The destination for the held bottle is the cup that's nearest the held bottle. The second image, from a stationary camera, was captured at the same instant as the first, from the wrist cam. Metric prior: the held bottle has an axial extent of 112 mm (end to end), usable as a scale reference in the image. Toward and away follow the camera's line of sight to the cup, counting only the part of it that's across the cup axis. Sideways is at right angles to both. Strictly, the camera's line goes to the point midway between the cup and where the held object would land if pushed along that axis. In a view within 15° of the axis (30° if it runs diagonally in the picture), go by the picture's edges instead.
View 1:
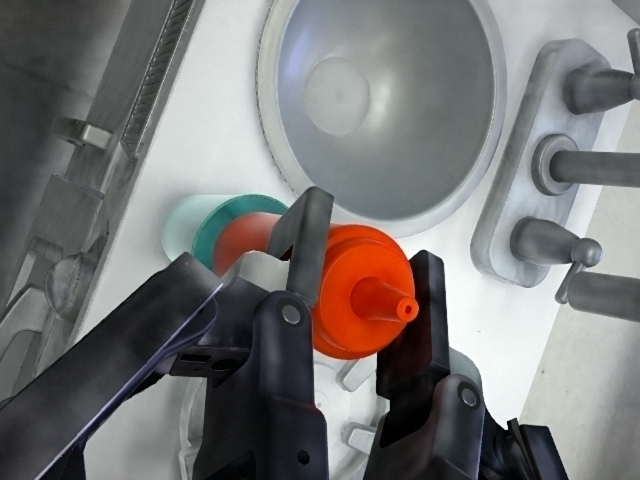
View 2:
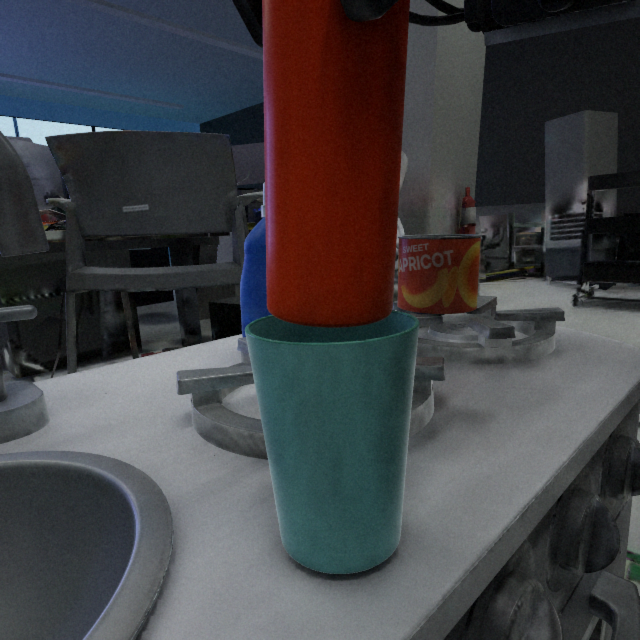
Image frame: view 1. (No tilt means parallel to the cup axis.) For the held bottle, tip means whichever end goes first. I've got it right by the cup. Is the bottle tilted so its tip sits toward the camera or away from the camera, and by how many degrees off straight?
Tip away from the camera, 7°
